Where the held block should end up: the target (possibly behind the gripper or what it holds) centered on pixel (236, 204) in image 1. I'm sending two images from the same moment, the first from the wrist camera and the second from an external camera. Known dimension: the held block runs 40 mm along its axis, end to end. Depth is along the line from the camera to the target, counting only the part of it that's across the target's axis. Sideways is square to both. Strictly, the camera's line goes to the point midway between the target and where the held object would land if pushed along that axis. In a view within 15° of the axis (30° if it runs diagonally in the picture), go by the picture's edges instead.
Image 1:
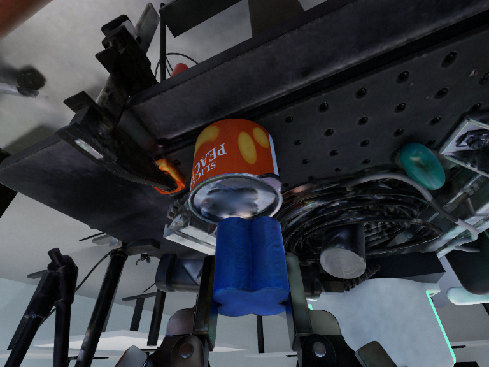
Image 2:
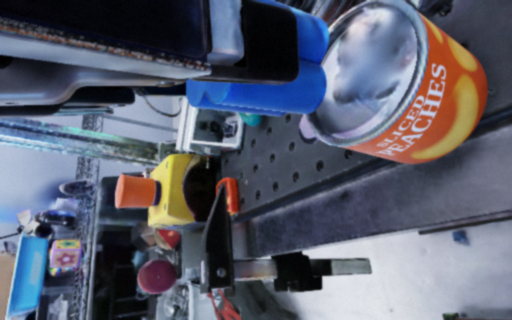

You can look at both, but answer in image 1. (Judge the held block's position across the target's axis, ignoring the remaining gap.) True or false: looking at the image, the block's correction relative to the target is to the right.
False
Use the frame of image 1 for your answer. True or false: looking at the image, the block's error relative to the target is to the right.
True
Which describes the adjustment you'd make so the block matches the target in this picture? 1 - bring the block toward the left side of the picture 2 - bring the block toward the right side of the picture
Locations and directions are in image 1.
1
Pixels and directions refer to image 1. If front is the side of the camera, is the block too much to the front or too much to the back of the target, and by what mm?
Too much to the front, 5 mm.
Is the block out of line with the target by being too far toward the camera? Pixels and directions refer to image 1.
Yes
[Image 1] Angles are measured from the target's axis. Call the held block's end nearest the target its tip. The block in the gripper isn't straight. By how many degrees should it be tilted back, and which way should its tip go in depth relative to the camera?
8.1°, tip toward the camera
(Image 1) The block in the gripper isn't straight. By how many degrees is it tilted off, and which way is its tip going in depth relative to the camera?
8.1°, tip away from the camera
